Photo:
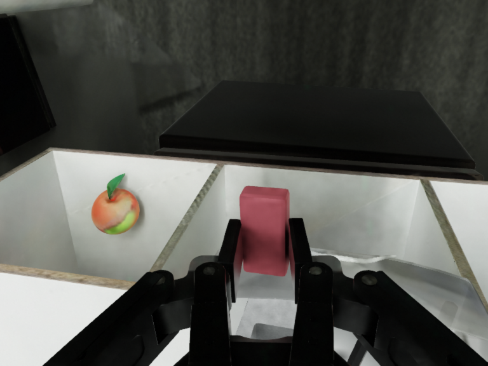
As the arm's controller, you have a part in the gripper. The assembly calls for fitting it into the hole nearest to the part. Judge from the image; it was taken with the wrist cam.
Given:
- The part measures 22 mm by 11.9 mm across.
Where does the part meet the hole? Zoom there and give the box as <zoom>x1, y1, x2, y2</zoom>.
<zoom>120, 86, 400, 366</zoom>
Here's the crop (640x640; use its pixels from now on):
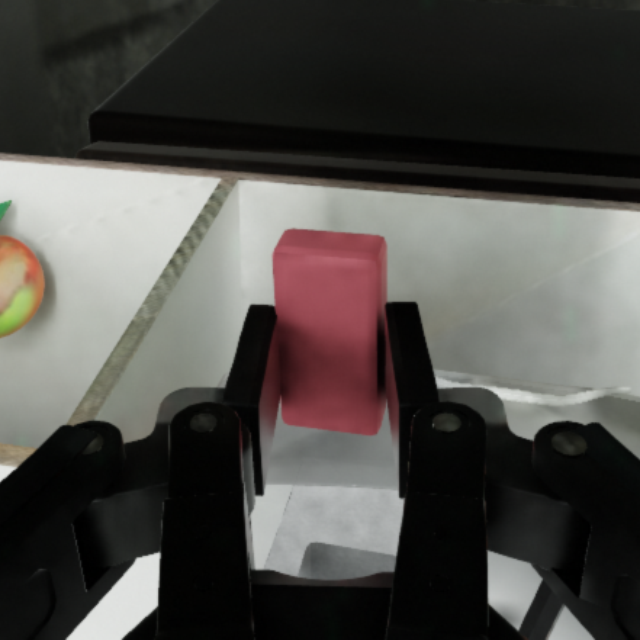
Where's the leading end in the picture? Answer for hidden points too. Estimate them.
x=334, y=417
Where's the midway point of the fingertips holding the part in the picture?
x=332, y=338
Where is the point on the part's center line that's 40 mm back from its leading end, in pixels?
x=329, y=258
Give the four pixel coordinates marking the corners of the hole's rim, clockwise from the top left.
x=308, y=540, x=402, y=556, x=393, y=600, x=295, y=582
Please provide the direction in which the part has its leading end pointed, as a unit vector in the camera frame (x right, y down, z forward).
[0.05, 0.89, 0.45]
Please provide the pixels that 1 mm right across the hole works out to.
4.0
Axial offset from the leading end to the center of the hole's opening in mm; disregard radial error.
51.1 mm
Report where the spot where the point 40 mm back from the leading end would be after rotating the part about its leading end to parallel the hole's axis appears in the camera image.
x=333, y=257
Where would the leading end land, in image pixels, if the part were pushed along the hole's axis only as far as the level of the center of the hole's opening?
x=335, y=586
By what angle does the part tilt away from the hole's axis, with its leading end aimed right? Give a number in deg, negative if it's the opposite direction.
1.0
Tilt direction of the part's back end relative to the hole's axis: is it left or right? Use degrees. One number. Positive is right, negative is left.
-1.0
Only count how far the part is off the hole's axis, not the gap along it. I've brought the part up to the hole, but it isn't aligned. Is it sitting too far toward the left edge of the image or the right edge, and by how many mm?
The left edge, 3.5 mm
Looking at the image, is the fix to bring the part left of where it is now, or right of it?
The fix is to bring it right.
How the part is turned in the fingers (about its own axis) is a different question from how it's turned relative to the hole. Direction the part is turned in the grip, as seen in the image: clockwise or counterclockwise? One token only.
clockwise
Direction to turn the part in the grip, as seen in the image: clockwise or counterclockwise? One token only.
counterclockwise
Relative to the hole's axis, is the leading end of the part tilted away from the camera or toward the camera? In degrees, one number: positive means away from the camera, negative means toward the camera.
0.8
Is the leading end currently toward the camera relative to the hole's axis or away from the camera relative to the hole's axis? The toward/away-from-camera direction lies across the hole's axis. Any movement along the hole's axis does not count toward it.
Toward
